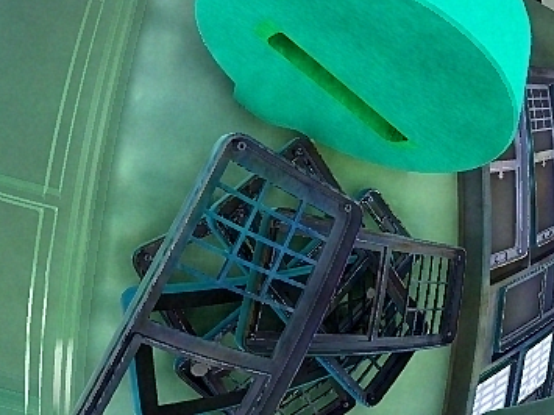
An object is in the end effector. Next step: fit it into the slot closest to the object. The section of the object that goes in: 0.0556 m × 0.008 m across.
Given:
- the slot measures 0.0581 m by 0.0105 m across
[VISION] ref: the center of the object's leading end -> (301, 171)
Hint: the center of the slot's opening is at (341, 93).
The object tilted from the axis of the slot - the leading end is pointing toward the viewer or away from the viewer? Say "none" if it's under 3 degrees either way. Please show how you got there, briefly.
If it were straight, the object would be seen about 77° from end-on
It's seen about 76° from end-on
Its back end leans 77 - 76 = 1° toward the viewer, so its leading end points away from the viewer
So: none

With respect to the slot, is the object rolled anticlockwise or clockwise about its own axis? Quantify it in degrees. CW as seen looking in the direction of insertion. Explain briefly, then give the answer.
Across its leading end, its midline runs from (233, 129) to (358, 203)
Matched to the slot, that would run from (232, 129) to (359, 203)
So it's rolled about 1° clockwise
So: 1 degree clockwise

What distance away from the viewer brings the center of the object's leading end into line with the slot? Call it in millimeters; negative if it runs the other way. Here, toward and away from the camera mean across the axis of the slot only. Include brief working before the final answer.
Leading end at (301, 171), slot at (341, 93)
Gap along the axis ≈ 26.4 mm
Pushed straight in, it lands at (338, 99)
Its miss has a component of 7.0 px away from the viewer
Scale that way ≈ 1.35 px/mm
Offset = 7.0 / 1.35 = 5.2 mm
So: -5.2

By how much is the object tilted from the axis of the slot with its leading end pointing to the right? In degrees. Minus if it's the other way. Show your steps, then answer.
Leading end at (301, 171)
50 mm back along its center line: (230, 323)
If it were straight, that would be at (217, 316)
The difference has a component of 14.2 px to the right
At about 3.59 px/mm, that's 14.2 / 3.59 = 4.0 mm
Its back end leans asin(4.0 / 50) = 5° that way, so its leading end points to the left
So: -5

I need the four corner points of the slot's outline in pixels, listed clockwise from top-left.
(263, 40), (280, 31), (410, 140), (388, 142)

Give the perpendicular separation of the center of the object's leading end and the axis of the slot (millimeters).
5.2
